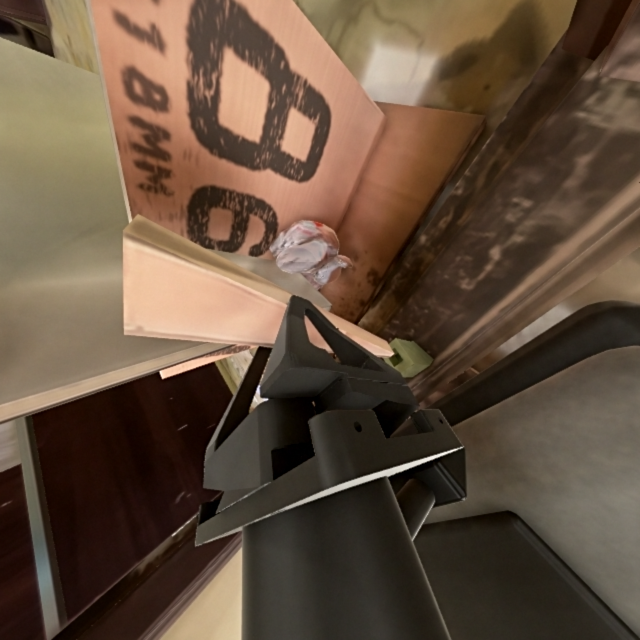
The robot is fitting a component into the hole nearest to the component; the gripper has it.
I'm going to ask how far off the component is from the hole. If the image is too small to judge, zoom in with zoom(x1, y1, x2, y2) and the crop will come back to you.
zoom(330, 310, 430, 410)
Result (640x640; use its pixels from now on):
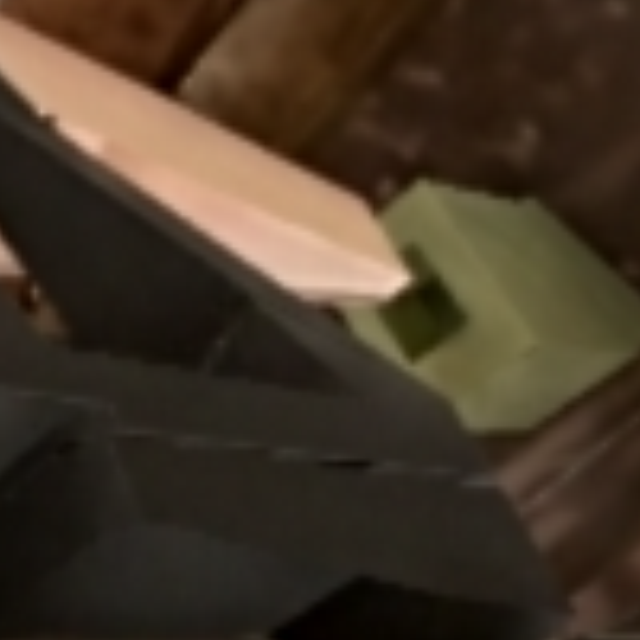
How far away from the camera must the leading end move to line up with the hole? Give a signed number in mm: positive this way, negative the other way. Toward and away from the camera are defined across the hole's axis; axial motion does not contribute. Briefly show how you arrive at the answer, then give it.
Leading end at [369, 252], hole at [412, 302]
Gap along the axis ≈ 17.2 mm
Pushed straight in, it lands at [419, 260]
Its miss has a component of 3.4 px nearer to the camera
Scale that way ≈ 5.13 px/mm
Offset = 3.4 / 5.13 = 0.7 mm
Answer: 0.7
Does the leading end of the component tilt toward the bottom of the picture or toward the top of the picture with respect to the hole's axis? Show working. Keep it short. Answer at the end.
Leading end at [369, 252]
50 mm back along its center line: [179, 203]
If it were straight, that would be at [190, 226]
The difference has a component of 21.2 px toward the top of the picture
At about 6.64 px/mm, that's 21.2 / 6.64 = 3.2 mm
Its tail end leans asin(3.2 / 50) = 4° that way, so its leading end points toward the bottom of the picture
Answer: down
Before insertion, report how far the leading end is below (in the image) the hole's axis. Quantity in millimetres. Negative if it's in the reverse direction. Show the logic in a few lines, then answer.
Leading end at [369, 252], hole at [412, 302]
Gap along the axis ≈ 17.2 mm
Pushed straight in, it lands at [419, 260]
Its miss has a component of 42.9 px toward the top of the picture
Scale that way ≈ 5.49 px/mm
Offset = 42.9 / 5.49 = 7.8 mm
Answer: -7.8
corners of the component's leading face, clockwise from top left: [328, 229], [363, 199], [413, 278], [375, 307]
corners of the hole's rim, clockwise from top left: [358, 284], [414, 239], [471, 321], [411, 366]
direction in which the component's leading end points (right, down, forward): [0.78, 0.24, 0.58]
